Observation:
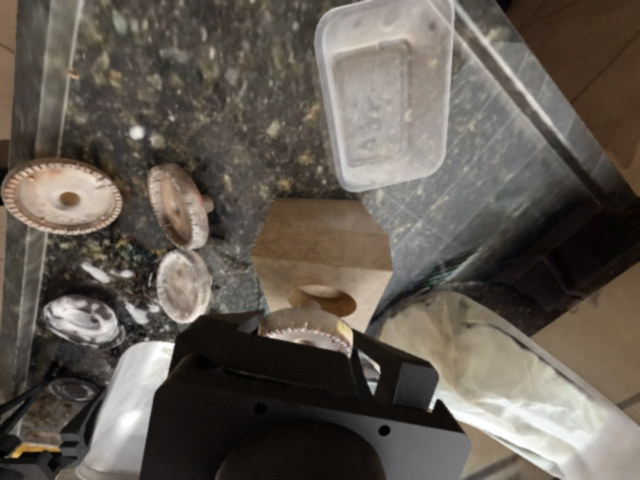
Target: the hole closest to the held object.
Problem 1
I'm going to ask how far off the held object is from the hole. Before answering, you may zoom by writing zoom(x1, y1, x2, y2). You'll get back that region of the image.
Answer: zoom(230, 210, 390, 370)
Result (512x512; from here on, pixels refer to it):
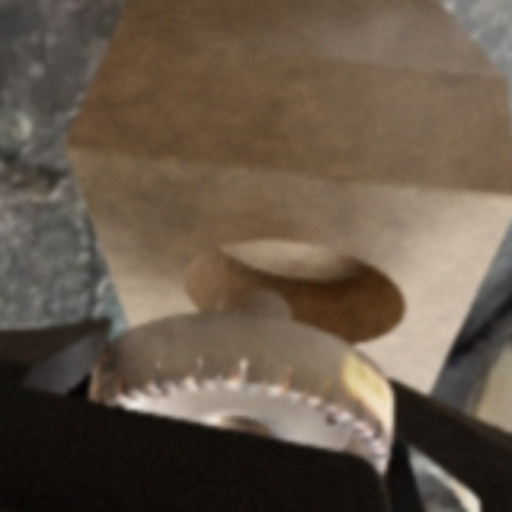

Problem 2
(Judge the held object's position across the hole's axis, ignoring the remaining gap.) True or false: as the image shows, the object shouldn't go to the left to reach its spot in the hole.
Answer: True

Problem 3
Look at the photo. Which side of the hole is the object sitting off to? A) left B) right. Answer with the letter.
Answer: A

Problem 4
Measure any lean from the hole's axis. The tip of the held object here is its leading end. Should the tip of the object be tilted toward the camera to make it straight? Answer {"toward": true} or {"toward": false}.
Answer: {"toward": true}

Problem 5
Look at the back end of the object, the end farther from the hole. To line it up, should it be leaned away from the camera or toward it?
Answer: Away

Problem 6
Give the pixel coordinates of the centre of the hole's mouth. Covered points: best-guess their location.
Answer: (293, 300)

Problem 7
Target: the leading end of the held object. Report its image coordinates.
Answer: (254, 307)

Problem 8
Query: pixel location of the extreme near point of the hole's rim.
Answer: (304, 243)

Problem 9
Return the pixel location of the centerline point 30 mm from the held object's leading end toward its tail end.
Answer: (240, 422)

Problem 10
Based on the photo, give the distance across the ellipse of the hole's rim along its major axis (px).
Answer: 223 px

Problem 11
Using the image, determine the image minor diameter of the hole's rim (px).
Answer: 103 px

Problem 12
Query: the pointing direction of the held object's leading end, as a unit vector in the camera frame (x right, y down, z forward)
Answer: [0.07, -0.63, 0.77]

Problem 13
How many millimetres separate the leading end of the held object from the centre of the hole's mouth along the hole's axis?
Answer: 6 mm

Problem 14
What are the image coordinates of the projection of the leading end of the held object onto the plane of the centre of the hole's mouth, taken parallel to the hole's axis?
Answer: (257, 287)

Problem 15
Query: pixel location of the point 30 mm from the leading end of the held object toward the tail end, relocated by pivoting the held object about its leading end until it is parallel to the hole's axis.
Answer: (233, 428)
